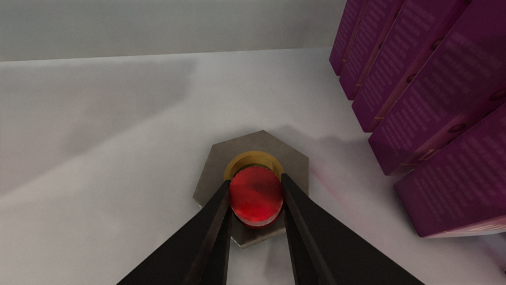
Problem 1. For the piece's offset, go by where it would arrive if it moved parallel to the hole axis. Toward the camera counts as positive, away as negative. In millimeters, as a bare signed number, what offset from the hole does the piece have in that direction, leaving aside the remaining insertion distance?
20.1

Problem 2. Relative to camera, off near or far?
Near

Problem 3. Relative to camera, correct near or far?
Far

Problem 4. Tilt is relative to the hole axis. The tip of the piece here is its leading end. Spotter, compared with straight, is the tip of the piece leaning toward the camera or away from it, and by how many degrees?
Away from the camera, 7°

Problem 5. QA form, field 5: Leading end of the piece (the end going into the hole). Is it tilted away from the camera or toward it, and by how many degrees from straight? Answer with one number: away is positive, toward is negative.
7°

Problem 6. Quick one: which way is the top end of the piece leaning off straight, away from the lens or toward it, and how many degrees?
Toward the lens, 7°
